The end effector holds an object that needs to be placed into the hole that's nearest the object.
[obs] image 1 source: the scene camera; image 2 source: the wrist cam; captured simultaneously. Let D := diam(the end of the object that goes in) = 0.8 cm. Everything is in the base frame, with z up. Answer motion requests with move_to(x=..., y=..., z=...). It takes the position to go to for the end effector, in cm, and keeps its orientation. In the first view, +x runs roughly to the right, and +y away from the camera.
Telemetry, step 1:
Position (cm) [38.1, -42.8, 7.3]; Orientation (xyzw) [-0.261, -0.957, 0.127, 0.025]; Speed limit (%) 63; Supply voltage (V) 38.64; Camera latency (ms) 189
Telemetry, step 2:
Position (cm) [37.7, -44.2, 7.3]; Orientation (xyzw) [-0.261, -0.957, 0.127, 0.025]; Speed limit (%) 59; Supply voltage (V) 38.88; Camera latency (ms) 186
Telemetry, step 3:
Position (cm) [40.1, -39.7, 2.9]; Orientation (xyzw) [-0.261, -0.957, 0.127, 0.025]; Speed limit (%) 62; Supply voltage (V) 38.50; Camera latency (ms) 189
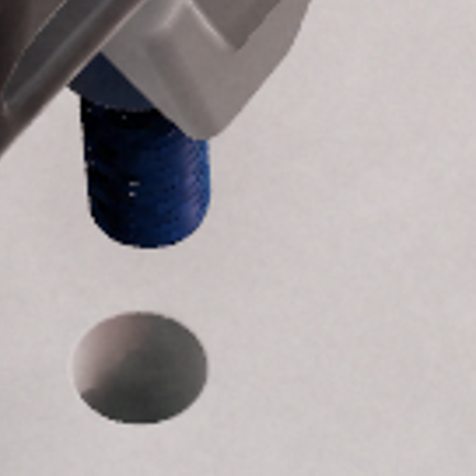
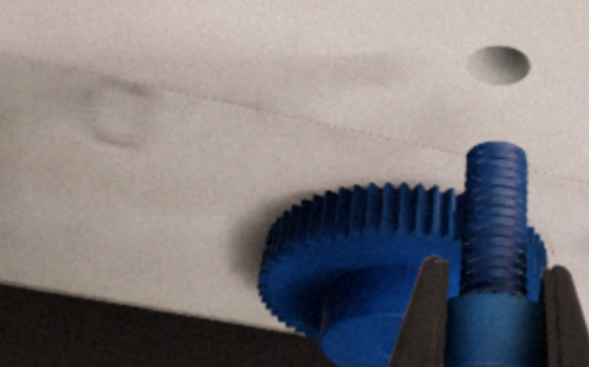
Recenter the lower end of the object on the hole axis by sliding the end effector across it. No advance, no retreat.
move_to(x=40.0, y=-39.9, z=2.9)
